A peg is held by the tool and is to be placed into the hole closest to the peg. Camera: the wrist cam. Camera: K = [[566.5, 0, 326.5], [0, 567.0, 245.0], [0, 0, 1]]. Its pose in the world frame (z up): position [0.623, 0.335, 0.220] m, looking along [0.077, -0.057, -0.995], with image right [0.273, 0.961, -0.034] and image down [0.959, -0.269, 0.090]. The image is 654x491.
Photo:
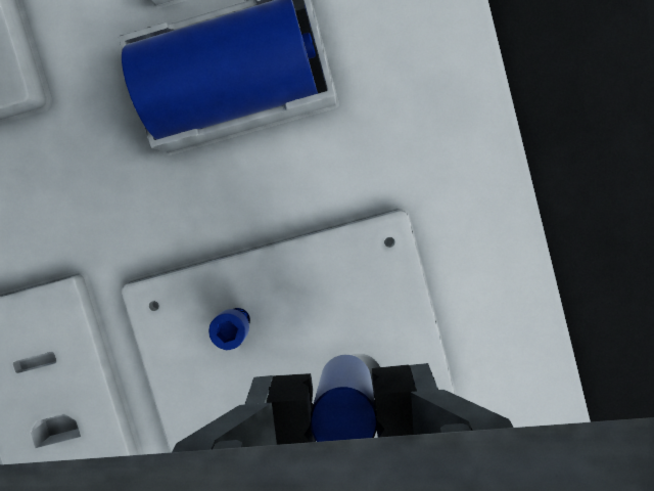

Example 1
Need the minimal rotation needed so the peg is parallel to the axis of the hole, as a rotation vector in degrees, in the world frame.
[1, 7, 0]
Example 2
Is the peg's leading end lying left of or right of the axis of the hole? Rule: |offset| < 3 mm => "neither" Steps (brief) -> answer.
Leading end at (345, 379), hole at (358, 376)
Gap along the axis ≈ 27.3 mm
Pushed straight in, it lands at (345, 355)
Its miss has a component of 12.2 px left
Scale that way ≈ 2.7 px/mm
Offset = 12.2 / 2.7 = 4.5 mm
=> Left
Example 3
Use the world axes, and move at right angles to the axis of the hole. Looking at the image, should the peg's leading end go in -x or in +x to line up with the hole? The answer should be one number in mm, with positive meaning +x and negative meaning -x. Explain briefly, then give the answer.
Move right ≈ 4.5 mm, along [0.24, 0.97, 0.00]
Move away from the camera ≈ 8.1 mm, along [0.97, -0.24, 0.00]
x: 4.5 × 0.24 + 8.1 × 0.97 = 8.9 mm
=> 8.9
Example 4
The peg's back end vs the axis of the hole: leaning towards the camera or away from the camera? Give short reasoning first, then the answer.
If it were straight, the peg would be seen about 18° from end-on
It's seen about 11° from end-on
Its back end leans 18 - 11 = 7° towards the camera, so its leading end points away from the camera
=> Towards
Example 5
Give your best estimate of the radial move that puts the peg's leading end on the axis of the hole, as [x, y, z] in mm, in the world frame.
[9.0, 2.5, 0.0]
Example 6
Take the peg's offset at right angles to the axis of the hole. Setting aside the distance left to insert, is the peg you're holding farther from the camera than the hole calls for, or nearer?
Nearer
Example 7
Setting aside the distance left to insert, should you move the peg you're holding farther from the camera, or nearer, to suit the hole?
Farther
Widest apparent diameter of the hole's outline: 46 px
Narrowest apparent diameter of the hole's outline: 45 px
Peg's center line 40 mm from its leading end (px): (344, 411)
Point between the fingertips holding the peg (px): (343, 393)
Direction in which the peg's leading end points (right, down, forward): [0.04, 0.03, 1.00]
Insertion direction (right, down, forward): [0.03, -0.09, 1.00]
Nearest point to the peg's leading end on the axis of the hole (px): (360, 403)
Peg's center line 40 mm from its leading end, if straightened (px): (345, 430)
